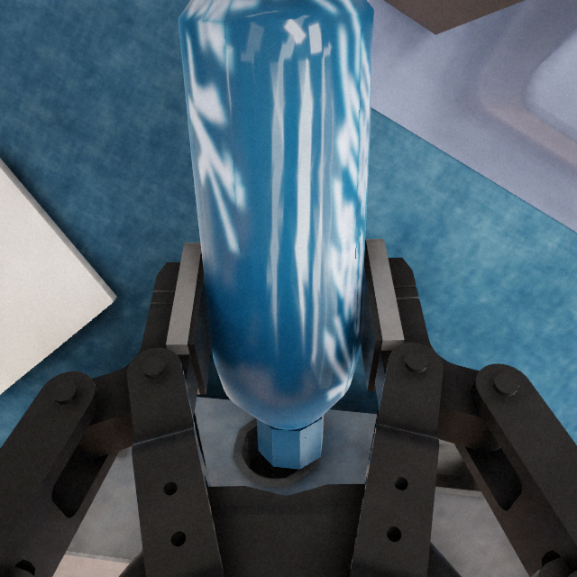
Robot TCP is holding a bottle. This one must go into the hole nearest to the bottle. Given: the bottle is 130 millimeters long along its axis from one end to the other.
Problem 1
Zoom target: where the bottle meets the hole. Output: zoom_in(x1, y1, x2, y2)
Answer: zoom_in(70, 227, 420, 577)
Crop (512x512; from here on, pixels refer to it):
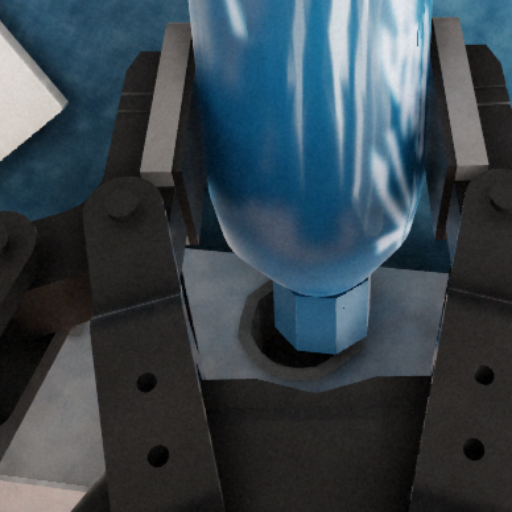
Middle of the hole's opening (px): x=302, y=322
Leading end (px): x=323, y=318
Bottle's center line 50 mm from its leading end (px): x=317, y=127
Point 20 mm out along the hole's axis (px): x=298, y=264
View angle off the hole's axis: 35°
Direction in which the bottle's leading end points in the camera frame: [0.02, 0.87, 0.49]
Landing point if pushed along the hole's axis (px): x=323, y=322
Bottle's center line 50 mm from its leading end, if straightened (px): x=317, y=153
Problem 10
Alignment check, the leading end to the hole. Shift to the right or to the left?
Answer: Left
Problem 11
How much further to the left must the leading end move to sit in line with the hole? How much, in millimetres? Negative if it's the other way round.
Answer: 4.7
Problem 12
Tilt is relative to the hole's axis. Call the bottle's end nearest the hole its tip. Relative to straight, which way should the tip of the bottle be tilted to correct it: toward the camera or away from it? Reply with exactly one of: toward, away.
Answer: away
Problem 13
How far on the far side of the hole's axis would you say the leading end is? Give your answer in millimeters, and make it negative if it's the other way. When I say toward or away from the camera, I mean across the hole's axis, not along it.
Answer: -0.5
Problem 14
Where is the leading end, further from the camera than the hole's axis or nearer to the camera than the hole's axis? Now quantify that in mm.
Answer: Nearer, 0.5 mm
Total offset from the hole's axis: 4.7 mm
